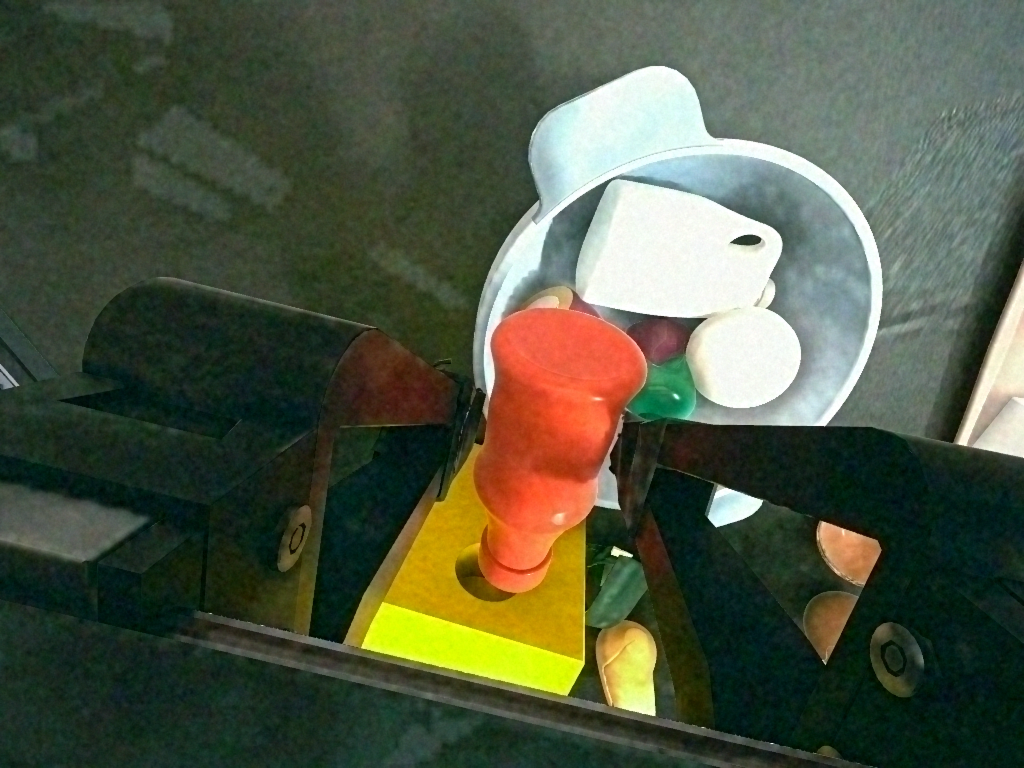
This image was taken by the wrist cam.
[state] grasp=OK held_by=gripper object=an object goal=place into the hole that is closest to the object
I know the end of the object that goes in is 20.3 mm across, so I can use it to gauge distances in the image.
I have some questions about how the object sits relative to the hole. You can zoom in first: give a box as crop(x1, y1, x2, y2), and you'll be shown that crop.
crop(300, 250, 780, 730)
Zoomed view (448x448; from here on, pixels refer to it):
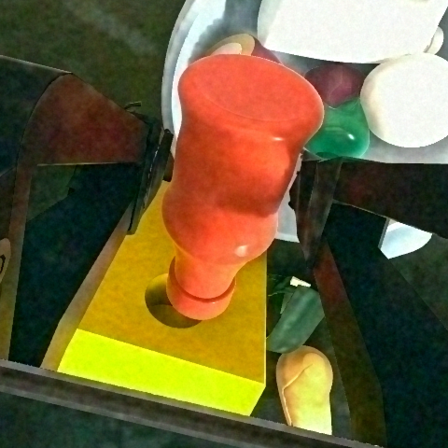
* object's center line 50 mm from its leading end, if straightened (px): [245, 161]

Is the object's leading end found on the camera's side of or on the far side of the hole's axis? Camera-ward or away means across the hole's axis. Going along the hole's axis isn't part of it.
camera's side

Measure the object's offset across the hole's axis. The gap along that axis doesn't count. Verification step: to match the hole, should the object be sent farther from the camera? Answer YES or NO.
YES
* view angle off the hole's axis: 41°
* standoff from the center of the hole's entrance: 20.1 mm

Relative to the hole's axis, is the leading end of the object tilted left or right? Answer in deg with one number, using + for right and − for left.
3
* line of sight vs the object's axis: 35°
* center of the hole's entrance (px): [176, 299]
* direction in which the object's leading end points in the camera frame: [-0.16, 0.80, 0.58]
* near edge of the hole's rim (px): [167, 325]

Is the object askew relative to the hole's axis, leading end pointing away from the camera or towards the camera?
away
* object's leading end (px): [198, 291]
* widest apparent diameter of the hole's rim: 65 px
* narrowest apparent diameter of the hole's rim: 53 px
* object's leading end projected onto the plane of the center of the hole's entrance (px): [183, 331]
